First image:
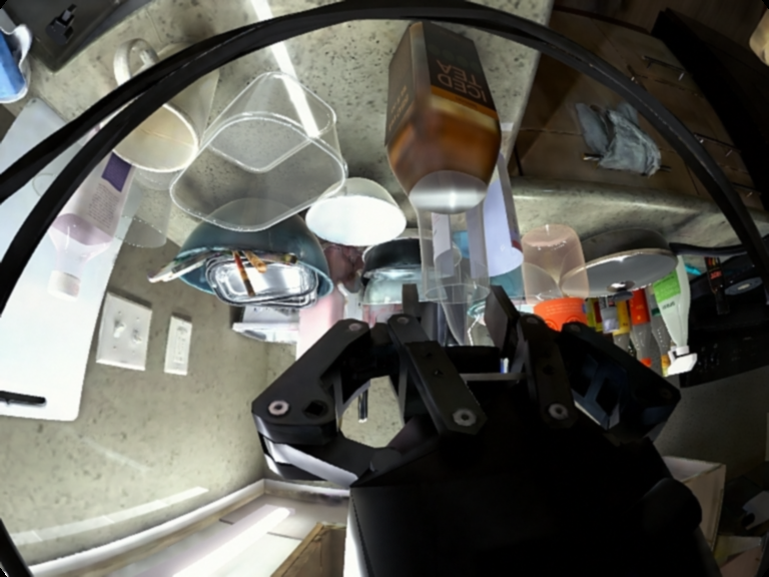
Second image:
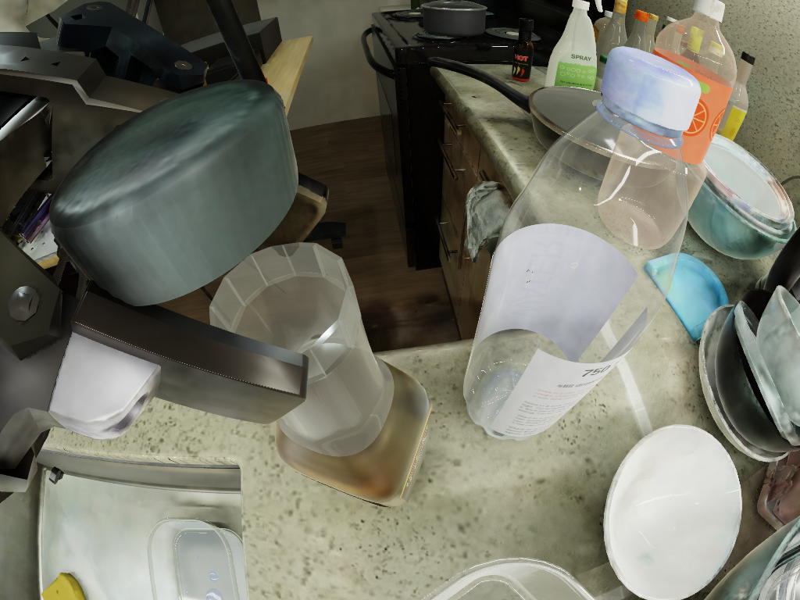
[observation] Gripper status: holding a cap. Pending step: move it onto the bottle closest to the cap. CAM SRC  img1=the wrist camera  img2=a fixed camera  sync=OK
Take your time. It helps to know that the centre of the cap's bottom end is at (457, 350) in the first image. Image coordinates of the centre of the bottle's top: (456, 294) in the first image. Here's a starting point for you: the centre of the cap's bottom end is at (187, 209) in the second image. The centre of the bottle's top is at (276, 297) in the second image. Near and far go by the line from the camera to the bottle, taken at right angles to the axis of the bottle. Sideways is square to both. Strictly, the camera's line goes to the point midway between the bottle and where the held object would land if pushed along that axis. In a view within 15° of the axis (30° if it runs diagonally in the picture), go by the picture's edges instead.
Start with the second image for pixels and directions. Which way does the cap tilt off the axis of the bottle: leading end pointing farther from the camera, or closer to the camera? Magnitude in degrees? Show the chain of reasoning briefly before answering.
Leading end at (187, 209)
10 mm back along its center line: (163, 162)
If it were straight, that would be at (162, 162)
The difference has a component of 0.6 px closer to the camera
At about 2.08 px/mm, that's 0.6 / 2.08 = 0.3 mm
Its back end leans asin(0.3 / 10) = 2° that way, so its leading end points farther from the camera
Final answer: Farther, 2°
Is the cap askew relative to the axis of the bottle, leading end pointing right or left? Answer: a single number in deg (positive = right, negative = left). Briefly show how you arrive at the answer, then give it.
Leading end at (187, 209)
10 mm back along its center line: (163, 162)
If it were straight, that would be at (162, 162)
The difference has a component of 1.1 px right
At about 6.26 px/mm, that's 1.1 / 6.26 = 0.2 mm
Its back end leans asin(0.2 / 10) = 1° that way, so its leading end points left
Final answer: -1
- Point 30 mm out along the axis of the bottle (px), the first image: (458, 353)
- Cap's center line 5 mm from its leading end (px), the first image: (457, 360)
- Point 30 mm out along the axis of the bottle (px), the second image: (223, 190)
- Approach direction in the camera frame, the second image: [0.06, 0.59, 0.81]
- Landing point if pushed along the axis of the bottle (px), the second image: (246, 307)
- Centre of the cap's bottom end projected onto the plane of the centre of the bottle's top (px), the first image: (454, 290)
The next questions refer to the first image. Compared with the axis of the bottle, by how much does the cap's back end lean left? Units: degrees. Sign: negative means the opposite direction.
1
